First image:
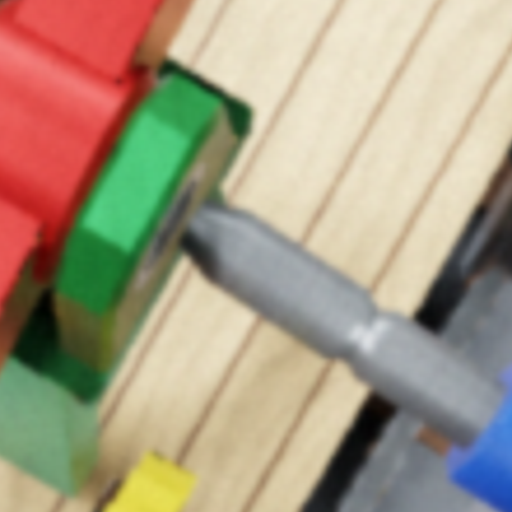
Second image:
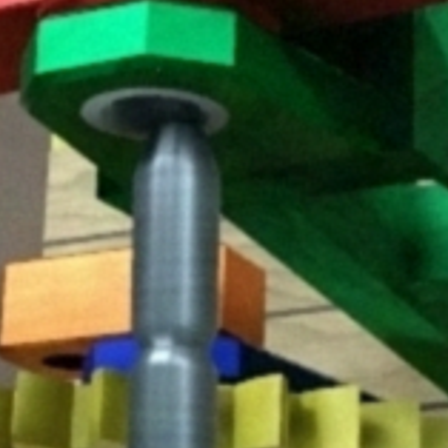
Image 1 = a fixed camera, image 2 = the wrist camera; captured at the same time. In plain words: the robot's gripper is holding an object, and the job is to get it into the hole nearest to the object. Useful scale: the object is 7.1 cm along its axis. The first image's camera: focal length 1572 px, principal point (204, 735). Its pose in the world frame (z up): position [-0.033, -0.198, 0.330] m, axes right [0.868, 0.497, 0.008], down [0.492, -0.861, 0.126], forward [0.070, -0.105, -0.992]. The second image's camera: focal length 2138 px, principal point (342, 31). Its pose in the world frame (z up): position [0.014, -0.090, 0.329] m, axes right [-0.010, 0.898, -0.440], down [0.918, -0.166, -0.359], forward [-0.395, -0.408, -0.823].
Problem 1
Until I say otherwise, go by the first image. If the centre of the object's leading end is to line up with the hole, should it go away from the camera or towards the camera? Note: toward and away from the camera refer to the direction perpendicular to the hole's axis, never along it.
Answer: towards
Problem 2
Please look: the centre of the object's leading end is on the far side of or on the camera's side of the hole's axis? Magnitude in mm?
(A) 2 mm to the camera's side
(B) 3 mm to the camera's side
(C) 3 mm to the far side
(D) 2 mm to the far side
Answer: D
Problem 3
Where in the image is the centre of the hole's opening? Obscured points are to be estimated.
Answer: (169, 225)
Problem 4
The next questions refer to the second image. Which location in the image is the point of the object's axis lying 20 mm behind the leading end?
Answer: (173, 376)
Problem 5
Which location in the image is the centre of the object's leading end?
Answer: (178, 130)
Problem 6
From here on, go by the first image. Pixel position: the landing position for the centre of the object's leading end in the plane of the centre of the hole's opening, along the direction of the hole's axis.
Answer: (177, 213)
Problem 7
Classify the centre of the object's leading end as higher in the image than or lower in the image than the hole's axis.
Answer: higher
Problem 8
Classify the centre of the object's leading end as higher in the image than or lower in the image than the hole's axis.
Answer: higher
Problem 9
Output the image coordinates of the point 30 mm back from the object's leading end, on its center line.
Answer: (471, 408)
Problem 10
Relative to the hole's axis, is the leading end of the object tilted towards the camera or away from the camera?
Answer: towards
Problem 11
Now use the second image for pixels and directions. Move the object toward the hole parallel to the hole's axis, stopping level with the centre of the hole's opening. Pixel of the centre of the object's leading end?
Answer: (178, 115)
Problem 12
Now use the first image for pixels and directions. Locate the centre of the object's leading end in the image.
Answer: (190, 220)
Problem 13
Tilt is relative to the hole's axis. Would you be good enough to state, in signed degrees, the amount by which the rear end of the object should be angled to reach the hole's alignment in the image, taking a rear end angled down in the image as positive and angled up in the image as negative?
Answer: -3°
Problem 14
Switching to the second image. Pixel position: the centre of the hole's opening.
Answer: (155, 113)
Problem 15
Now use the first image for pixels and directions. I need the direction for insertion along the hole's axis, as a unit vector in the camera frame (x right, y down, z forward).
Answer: [-0.87, -0.49, -0.08]
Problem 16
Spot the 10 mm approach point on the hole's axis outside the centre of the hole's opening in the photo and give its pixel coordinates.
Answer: (269, 285)
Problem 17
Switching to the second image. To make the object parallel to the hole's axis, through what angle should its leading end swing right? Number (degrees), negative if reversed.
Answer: +1
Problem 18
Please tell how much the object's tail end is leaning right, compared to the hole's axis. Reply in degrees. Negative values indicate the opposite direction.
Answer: +1
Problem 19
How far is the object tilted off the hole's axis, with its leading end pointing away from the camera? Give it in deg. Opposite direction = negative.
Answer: -6
